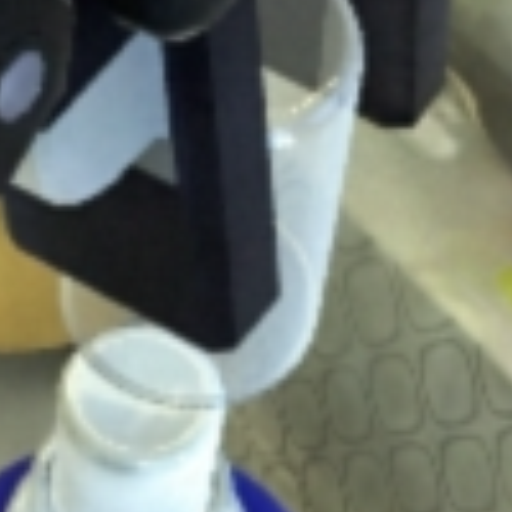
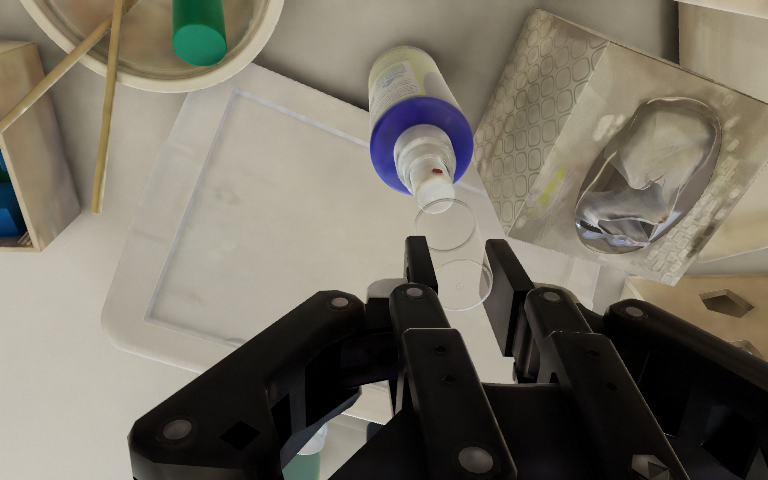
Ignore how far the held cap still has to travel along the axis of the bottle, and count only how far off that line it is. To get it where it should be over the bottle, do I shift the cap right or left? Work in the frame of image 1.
left
